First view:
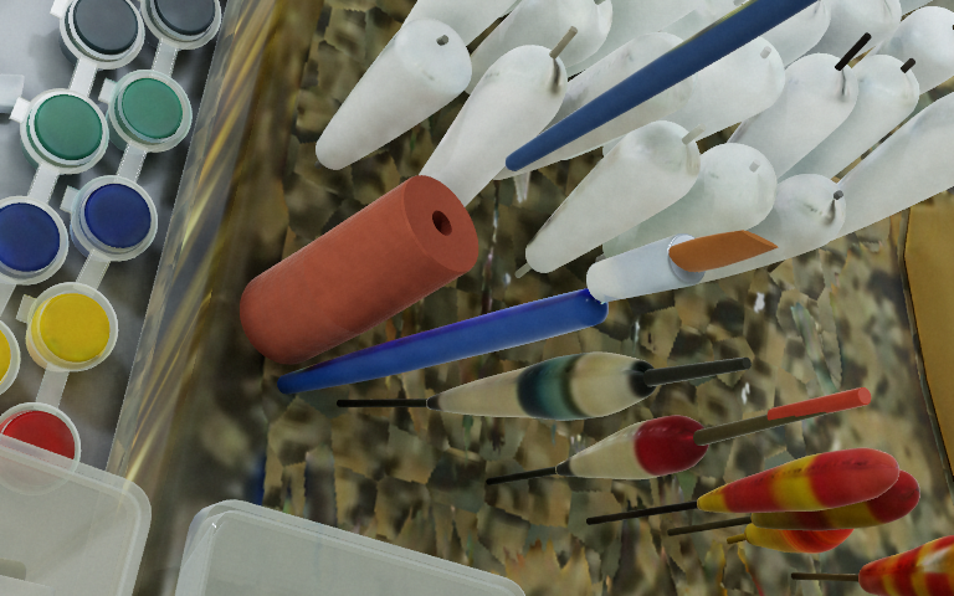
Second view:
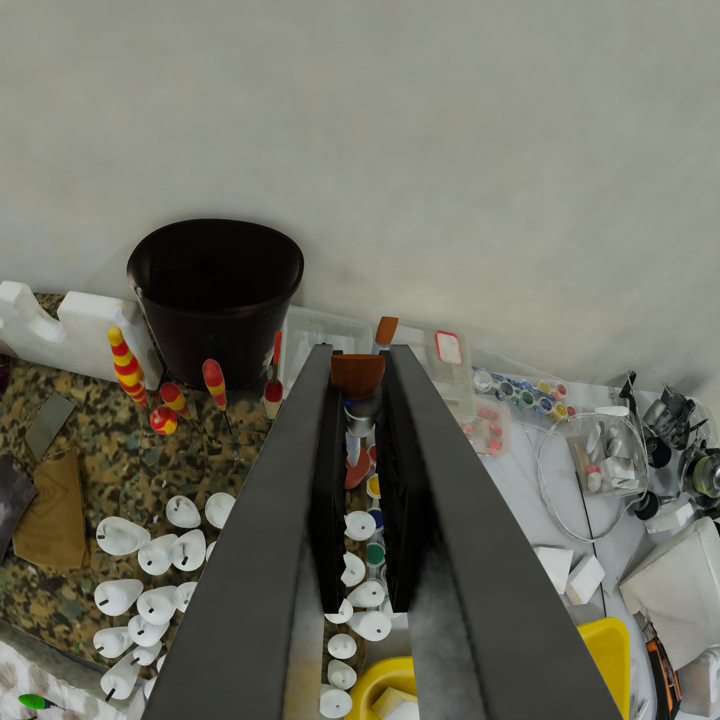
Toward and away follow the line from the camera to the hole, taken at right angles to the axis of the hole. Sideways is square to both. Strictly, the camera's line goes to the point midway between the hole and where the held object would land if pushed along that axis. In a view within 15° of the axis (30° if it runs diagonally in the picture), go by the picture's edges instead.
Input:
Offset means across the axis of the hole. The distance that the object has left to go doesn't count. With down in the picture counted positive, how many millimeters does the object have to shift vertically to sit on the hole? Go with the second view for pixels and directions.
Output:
-1.6 mm

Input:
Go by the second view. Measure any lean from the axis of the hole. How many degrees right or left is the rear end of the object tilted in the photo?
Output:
3° right.

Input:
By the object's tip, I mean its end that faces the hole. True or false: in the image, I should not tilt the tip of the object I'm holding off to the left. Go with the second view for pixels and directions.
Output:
True

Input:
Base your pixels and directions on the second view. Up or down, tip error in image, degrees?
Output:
Down 4°

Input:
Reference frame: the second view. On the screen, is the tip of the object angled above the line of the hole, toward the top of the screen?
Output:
No

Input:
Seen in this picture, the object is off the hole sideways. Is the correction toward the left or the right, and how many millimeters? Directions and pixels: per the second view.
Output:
Toward the left, 2.0 mm

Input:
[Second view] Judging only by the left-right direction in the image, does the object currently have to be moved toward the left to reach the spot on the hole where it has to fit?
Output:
Yes
